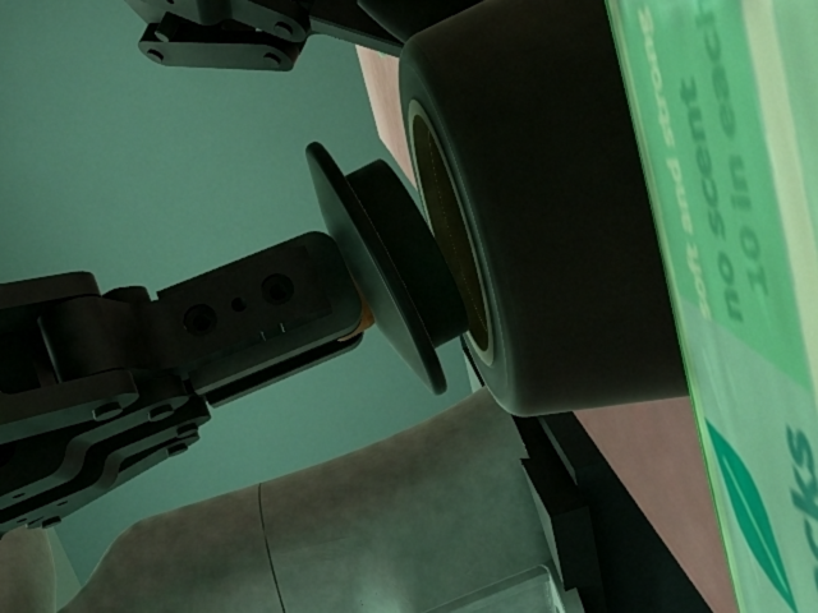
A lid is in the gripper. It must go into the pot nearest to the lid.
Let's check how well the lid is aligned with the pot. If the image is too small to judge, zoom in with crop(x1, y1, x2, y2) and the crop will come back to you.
crop(130, 0, 620, 490)
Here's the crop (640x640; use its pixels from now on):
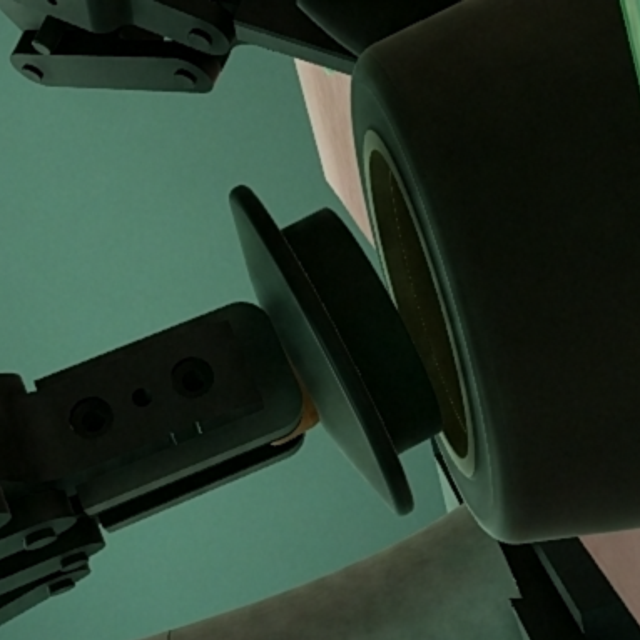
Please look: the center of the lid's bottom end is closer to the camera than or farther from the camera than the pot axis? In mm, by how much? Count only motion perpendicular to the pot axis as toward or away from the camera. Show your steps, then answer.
Leading end at (383,320), pot at (416,305)
Gap along the axis ≈ 6.2 mm
Pushed straight in, it lands at (419,309)
Its miss has a component of 1.6 px closer to the camera
Scale that way ≈ 0.78 px/mm
Offset = 1.6 / 0.78 = 2.1 mm
=> closer, 2.1 mm
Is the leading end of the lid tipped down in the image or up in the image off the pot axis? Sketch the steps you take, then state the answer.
Leading end at (383,320)
10 mm back along its center line: (330,347)
If it were straight, that would be at (325,336)
The difference has a component of 11.8 px down in the image
At about 6.03 px/mm, that's 11.8 / 6.03 = 2.0 mm
Its back end leans asin(2.0 / 10) = 12° that way, so its leading end points up in the image
=> up
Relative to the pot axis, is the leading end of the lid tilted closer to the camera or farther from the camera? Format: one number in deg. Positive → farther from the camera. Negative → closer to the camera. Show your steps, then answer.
If it were straight, the lid would be seen about 84° from end-on
It's seen about 83° from end-on
Its back end leans 84 - 83 = 1° closer to the camera, so its leading end points farther from the camera
=> 1
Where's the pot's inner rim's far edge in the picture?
(398,311)
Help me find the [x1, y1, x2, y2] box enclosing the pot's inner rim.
[370, 148, 467, 459]
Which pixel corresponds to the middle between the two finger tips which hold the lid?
(243,390)
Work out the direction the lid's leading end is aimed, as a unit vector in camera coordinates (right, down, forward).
[0.88, -0.46, 0.08]
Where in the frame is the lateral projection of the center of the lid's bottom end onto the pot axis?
(381,315)
